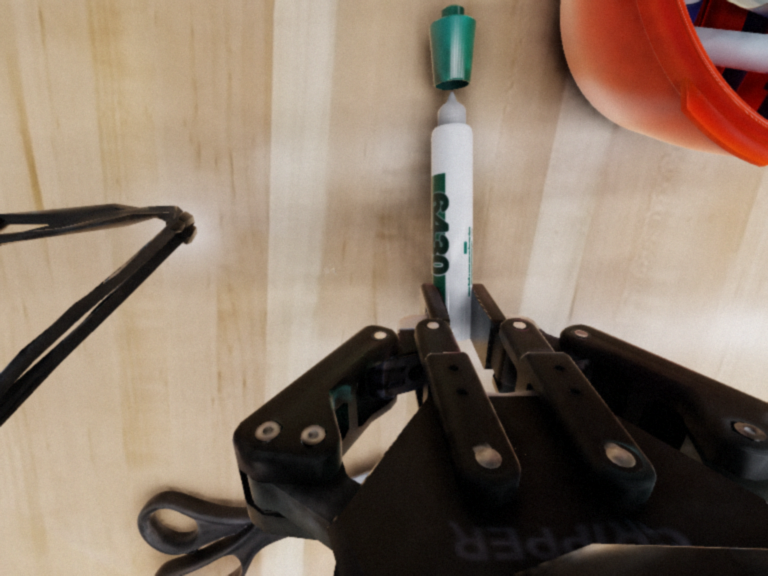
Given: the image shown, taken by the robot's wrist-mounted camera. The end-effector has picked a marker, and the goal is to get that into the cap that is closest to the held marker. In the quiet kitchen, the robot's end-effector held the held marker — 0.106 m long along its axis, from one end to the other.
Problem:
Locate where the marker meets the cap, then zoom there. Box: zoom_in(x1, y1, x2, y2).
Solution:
zoom_in(370, 50, 540, 220)
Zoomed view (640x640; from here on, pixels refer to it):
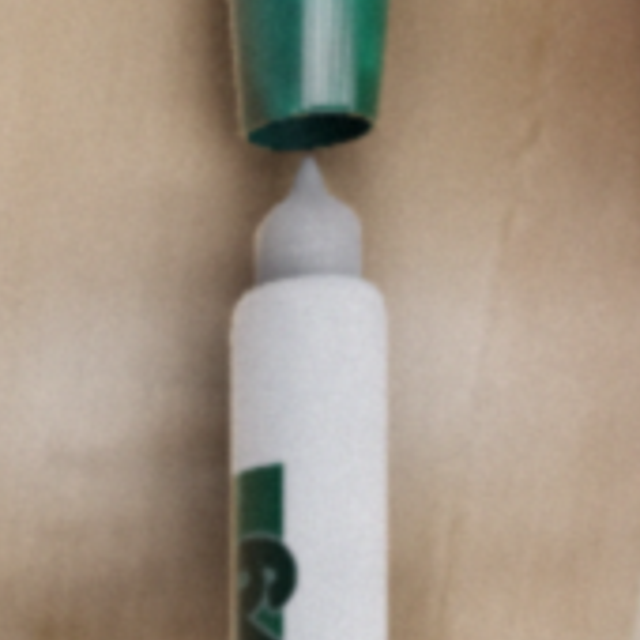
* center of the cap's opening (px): (309, 132)
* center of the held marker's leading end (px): (308, 159)
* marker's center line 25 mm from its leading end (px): (308, 389)
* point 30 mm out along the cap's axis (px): (307, 412)
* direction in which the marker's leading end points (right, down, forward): [-0.02, -0.99, -0.11]
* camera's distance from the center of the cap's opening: 17.8 cm
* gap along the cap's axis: 3.2 mm
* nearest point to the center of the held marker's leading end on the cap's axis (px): (308, 163)
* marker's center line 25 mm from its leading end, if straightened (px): (306, 394)
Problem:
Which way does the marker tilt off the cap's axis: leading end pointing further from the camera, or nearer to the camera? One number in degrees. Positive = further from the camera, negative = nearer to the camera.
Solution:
8
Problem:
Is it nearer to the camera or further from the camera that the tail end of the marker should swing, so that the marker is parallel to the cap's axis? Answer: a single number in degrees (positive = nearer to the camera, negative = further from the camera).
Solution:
-8
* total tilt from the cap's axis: 8°
